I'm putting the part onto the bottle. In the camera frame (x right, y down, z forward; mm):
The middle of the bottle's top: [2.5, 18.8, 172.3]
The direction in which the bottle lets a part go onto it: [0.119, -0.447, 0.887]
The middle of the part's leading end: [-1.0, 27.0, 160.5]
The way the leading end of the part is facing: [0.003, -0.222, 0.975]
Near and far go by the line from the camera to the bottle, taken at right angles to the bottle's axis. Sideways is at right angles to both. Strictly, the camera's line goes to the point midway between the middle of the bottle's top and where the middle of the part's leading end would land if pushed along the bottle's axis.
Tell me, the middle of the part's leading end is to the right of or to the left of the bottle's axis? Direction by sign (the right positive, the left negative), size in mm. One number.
-1.4
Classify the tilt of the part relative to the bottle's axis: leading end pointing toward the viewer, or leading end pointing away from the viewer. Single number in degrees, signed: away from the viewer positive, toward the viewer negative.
14.9
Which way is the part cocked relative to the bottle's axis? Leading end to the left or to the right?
left
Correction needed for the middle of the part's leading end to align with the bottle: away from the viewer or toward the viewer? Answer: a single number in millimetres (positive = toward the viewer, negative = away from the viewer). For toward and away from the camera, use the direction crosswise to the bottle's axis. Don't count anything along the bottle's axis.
2.3
